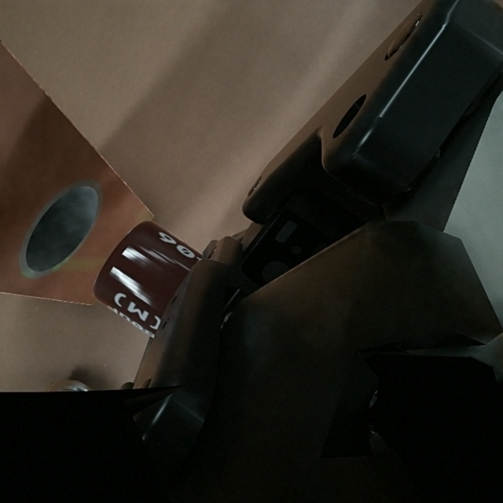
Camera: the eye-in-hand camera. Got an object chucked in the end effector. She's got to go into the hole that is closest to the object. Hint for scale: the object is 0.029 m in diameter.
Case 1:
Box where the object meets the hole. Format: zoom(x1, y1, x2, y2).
zoom(0, 110, 240, 350)
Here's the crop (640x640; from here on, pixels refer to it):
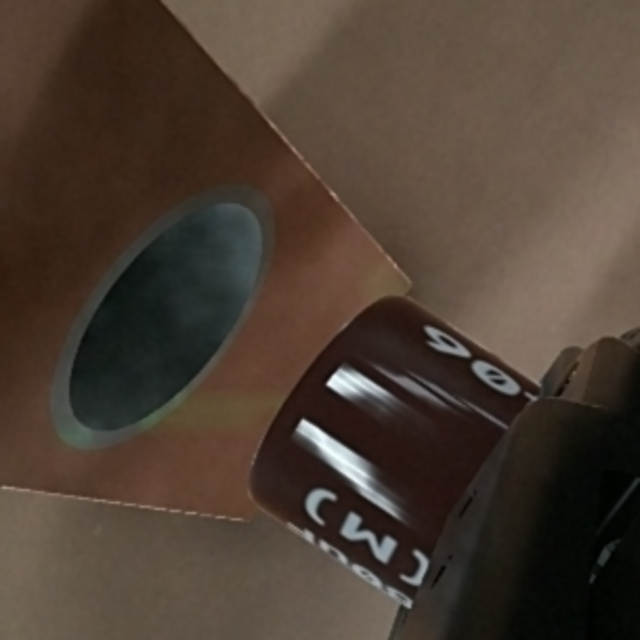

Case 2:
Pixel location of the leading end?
(325, 393)

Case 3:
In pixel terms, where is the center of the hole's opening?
(172, 318)

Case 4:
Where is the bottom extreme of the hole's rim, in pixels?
(90, 429)

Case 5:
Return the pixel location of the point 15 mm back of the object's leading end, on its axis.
(434, 467)

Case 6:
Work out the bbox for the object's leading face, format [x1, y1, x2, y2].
[242, 288, 401, 499]

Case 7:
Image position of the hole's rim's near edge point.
(114, 282)

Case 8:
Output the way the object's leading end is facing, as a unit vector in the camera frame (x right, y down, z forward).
[-0.83, -0.56, 0.01]

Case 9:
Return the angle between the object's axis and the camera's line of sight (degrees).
77°

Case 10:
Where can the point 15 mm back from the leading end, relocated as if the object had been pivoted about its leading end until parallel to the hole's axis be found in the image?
(434, 463)

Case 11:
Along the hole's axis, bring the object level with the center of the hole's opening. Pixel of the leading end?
(191, 307)

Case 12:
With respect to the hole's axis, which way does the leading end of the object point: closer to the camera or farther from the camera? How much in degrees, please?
Closer, 5°

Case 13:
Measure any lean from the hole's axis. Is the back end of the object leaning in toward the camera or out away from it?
away

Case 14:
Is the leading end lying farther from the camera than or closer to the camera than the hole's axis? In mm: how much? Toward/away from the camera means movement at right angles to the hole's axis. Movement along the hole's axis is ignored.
Farther, 2 mm
